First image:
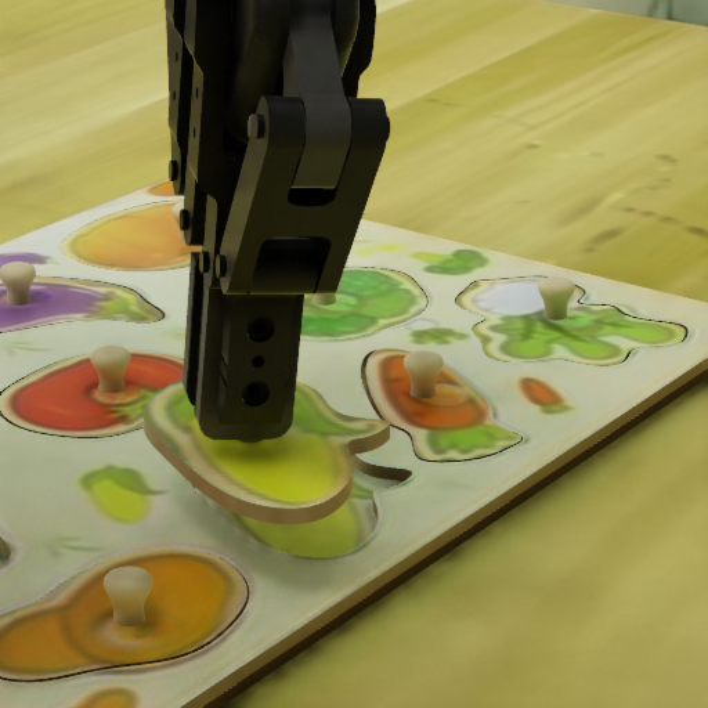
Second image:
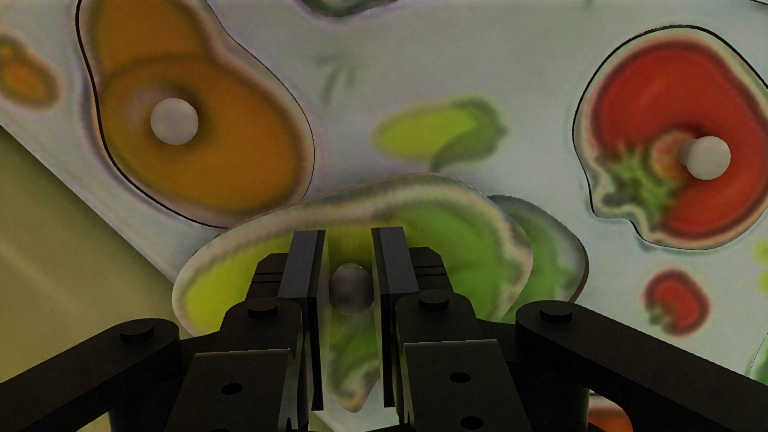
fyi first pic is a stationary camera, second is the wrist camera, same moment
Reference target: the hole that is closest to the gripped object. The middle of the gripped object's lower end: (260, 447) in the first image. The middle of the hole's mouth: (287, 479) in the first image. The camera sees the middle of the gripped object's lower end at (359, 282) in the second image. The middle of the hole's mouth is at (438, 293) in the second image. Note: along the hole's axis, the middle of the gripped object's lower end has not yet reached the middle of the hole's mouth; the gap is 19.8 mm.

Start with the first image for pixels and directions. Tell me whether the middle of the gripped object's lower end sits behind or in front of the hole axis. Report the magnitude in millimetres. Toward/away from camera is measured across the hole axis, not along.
In front, 23.1 mm
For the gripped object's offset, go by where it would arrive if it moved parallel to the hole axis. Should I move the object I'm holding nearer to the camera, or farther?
I should move it farther.
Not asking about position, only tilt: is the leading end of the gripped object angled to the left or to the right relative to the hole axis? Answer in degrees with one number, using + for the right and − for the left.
1
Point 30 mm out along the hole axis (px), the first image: (287, 369)
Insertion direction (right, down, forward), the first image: [-0.01, 0.92, 0.39]
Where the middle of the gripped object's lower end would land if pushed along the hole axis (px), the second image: (356, 257)
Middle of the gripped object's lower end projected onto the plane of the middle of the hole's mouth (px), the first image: (260, 521)
